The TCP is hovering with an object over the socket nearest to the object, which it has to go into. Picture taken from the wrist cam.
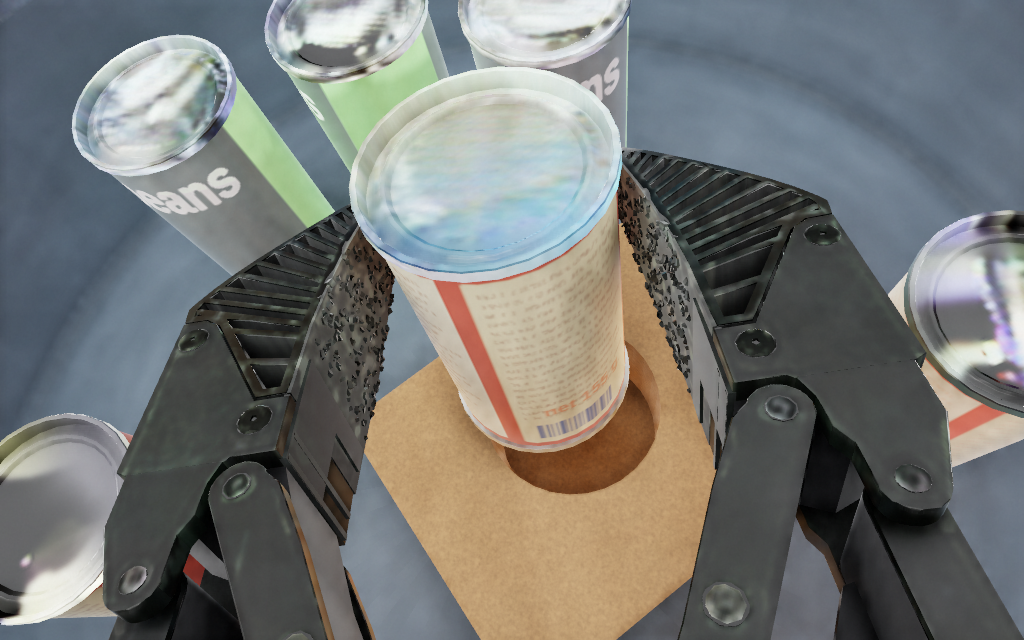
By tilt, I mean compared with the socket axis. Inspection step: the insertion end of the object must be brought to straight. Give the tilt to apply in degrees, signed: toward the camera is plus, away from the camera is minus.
-8°

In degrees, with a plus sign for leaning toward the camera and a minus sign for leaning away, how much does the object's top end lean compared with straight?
-8°

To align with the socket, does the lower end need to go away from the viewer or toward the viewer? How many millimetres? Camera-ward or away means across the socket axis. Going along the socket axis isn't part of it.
toward, 11 mm

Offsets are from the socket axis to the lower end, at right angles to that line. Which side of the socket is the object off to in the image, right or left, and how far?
Left, 5 mm

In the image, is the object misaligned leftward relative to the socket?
Yes

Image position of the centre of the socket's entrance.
x=570, y=404

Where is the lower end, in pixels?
x=542, y=370

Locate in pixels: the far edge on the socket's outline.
x=547, y=327

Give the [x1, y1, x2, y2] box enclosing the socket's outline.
[484, 323, 659, 494]

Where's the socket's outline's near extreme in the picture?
x=596, y=491

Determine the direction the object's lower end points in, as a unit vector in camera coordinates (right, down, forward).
[0.17, 0.51, 0.84]

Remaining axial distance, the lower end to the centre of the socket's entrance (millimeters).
6 mm

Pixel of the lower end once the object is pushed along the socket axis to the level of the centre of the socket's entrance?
x=544, y=377

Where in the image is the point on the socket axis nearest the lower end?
x=569, y=399

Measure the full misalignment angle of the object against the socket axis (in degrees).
8°
